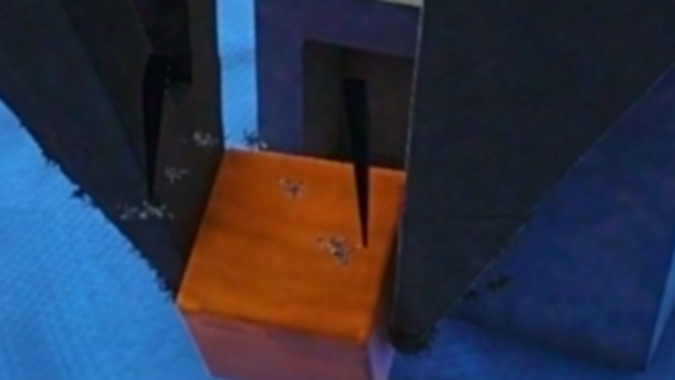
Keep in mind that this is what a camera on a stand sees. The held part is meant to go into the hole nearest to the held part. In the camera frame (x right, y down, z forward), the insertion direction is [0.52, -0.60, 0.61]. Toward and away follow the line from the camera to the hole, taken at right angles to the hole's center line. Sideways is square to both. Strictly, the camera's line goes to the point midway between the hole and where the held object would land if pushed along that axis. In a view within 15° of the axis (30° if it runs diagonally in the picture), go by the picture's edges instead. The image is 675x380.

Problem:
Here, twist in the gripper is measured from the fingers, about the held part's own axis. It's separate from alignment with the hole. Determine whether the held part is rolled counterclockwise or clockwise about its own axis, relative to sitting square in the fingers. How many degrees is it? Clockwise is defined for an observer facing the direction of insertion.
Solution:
0 degrees
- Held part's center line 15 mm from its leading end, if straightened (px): (278, 263)
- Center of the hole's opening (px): (383, 133)
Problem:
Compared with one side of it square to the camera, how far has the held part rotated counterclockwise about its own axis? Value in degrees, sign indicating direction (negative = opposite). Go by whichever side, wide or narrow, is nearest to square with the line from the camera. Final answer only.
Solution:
13
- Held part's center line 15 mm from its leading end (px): (298, 298)
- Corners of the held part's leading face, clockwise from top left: (225, 143), (412, 170), (419, 259), (253, 231)
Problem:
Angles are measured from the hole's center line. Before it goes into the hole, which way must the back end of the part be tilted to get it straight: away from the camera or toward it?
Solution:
The back end must be tilted 19° toward the camera.
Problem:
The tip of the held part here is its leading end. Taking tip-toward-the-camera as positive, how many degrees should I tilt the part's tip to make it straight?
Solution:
-19 degrees
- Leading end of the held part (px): (326, 203)
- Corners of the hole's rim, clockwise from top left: (302, 37), (478, 71), (462, 226), (302, 186)
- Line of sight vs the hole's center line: 38 degrees
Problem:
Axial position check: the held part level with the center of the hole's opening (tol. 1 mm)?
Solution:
No
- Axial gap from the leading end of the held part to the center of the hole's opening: 20.1 mm
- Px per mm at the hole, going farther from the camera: 5.4
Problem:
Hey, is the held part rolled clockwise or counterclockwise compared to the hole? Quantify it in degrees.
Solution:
3 degrees clockwise
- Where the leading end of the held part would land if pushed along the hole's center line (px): (382, 132)
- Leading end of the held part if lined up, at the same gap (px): (327, 204)
